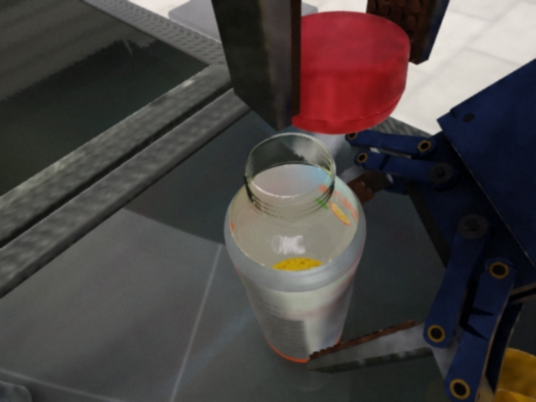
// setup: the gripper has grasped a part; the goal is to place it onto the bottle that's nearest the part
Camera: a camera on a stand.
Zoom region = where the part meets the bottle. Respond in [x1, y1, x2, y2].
[180, 0, 490, 310]
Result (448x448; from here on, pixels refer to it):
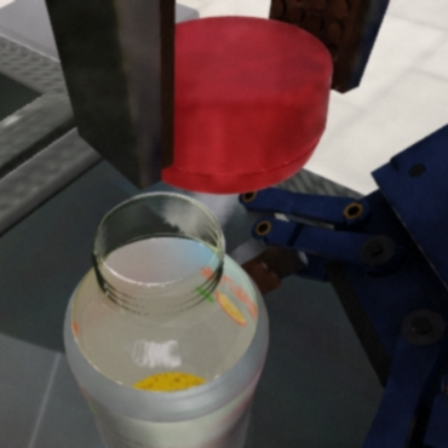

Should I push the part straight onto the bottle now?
Not yet. Tilt the part's upper end 4 deg toward the camera, pivoting on its leading end. Move the part 14.0 mm left and 9.2 mm toward the camera. Then guide it straight on.

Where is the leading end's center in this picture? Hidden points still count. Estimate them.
(219, 141)

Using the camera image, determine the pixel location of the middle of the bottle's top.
(156, 236)

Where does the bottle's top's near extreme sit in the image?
(154, 288)

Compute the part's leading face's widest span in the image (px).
183 px

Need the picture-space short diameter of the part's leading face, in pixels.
103 px

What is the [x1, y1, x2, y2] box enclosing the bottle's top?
[93, 192, 221, 287]

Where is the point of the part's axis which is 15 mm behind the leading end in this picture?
(225, 69)

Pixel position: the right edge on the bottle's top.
(222, 234)

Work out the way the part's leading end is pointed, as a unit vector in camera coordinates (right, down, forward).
[0.07, 0.64, 0.76]

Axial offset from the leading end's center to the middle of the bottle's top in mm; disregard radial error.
18.5 mm

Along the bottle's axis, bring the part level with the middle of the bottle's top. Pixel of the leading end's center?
(216, 205)

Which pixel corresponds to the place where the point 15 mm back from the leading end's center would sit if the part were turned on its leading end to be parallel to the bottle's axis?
(223, 72)

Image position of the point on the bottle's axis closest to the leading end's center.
(150, 173)
